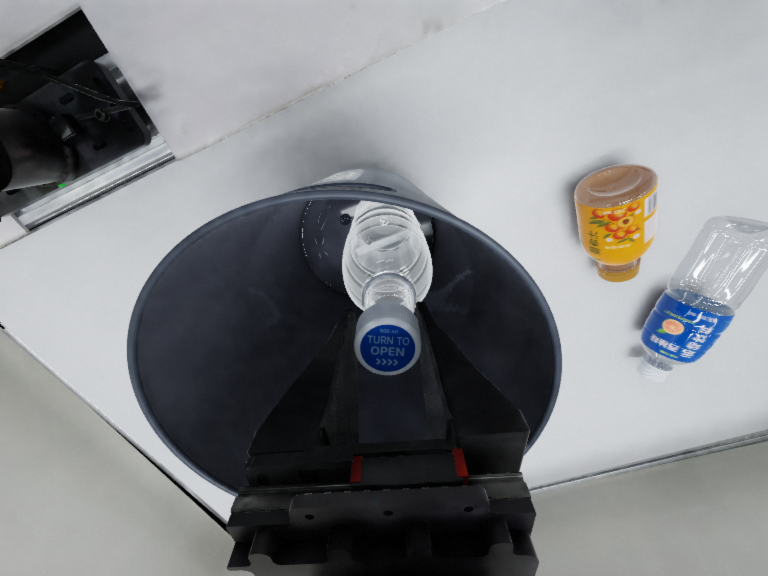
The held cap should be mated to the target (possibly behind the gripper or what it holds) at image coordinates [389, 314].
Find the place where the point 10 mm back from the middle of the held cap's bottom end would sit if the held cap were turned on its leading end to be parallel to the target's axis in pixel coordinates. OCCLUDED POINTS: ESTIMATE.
[388, 342]

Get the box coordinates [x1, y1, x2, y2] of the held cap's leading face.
[356, 301, 419, 357]

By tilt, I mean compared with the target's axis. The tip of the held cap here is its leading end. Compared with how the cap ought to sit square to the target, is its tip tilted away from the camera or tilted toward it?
Away from the camera

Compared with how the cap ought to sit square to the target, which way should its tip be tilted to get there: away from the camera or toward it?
Toward it

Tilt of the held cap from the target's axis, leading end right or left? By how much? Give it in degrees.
1 degree right

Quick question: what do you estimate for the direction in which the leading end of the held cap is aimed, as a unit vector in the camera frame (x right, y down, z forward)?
[0.02, -0.37, 0.93]

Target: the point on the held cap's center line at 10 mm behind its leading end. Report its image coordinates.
[387, 341]

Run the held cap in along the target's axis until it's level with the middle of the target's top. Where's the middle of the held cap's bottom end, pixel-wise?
[387, 317]

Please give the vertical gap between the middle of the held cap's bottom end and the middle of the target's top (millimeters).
12.4

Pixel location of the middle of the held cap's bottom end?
[387, 330]

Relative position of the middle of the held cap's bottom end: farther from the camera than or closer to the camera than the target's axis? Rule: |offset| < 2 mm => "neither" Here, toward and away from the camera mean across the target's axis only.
neither

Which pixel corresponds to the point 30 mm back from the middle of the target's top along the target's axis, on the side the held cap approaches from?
[391, 350]
